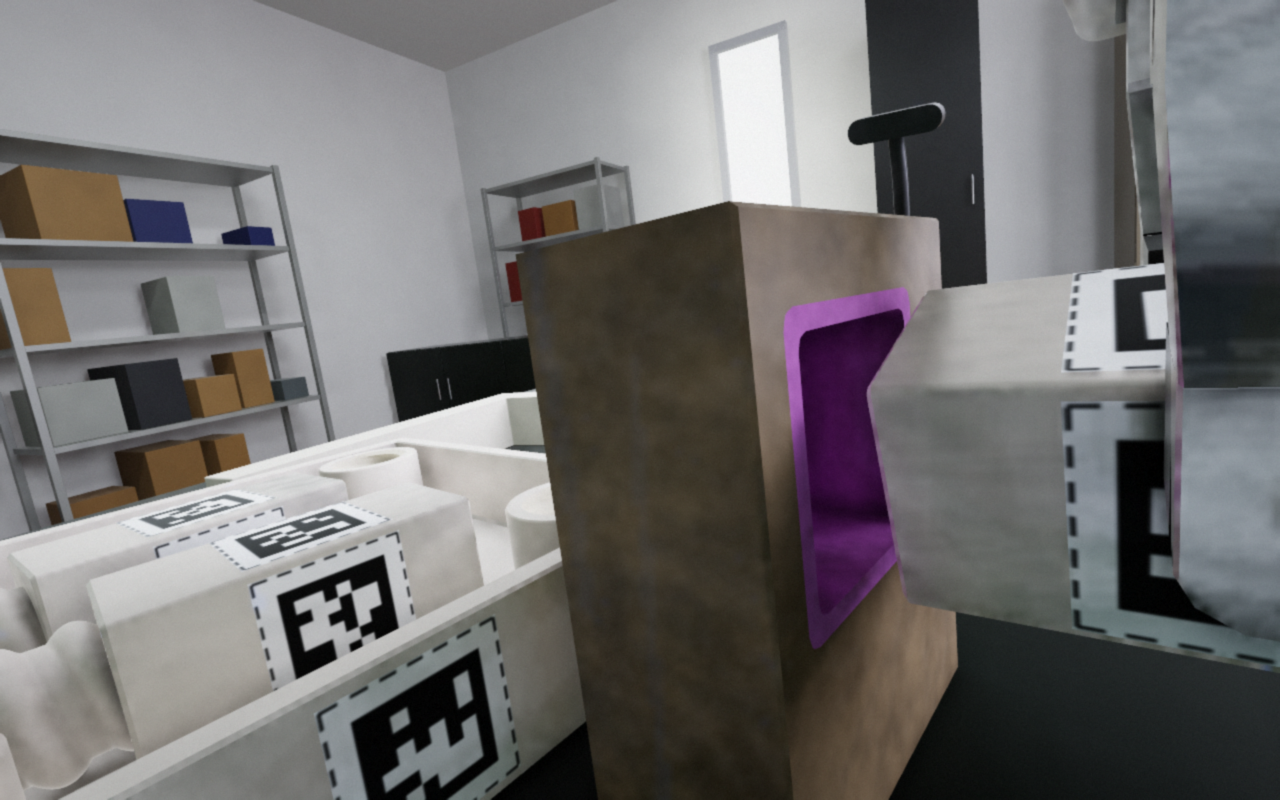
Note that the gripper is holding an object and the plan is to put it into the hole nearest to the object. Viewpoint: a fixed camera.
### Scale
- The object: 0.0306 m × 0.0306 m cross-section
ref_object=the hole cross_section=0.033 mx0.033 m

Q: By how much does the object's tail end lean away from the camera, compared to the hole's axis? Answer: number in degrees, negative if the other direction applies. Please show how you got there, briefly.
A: If it were straight, the object would be seen about 73° from end-on
It's seen about 76° from end-on
Its tail end leans 76 - 73 = 3° away from the camera, so its leading end points towards the camera
Final answer: +3

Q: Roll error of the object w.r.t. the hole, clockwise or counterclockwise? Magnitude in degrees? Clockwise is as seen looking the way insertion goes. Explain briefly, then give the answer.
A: Across its leading end, its midline runs from (897, 331) to (928, 529)
Matched to the hole, that would run from (906, 322) to (921, 545)
So it's rolled about 17° counterclockwise
Final answer: counterclockwise, 17 deg

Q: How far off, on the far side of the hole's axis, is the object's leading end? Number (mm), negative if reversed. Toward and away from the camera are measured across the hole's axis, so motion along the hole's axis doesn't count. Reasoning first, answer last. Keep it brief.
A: Leading end at (914, 437), hole at (866, 445)
Gap along the axis ≈ 4.3 mm
Pushed straight in, it lands at (880, 435)
Its miss has a component of 13.4 px away from the camera
Scale that way ≈ 2.85 px/mm
Offset = 13.4 / 2.85 = 4.7 mm
Final answer: +4.7

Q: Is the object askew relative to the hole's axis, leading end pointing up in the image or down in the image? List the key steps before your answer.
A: Leading end at (914, 437)
20 mm back along its center line: (1108, 442)
If it were straight, that would be at (1108, 447)
The difference has a component of 5.4 px up in the image
At about 9.17 px/mm, that's 5.4 / 9.17 = 0.6 mm
Its tail end leans asin(0.6 / 20) = 2° that way, so its leading end points down in the image
Final answer: down

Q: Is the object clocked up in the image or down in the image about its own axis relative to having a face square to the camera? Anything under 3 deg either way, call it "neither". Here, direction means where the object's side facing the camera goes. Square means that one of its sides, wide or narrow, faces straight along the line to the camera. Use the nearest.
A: down

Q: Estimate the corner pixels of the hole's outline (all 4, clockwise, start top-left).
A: (797, 333), (903, 307), (914, 522), (820, 622)

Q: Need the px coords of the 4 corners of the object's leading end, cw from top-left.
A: (923, 289), (948, 469), (903, 605), (862, 388)

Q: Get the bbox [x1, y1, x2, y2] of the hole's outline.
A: [797, 307, 914, 622]

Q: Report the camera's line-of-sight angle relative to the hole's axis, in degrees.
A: 69 deg

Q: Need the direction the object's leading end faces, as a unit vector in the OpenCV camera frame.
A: [-0.78, 0.01, 0.62]

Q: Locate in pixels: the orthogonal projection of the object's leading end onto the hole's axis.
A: (901, 447)

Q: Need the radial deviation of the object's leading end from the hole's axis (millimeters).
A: 4.9 mm
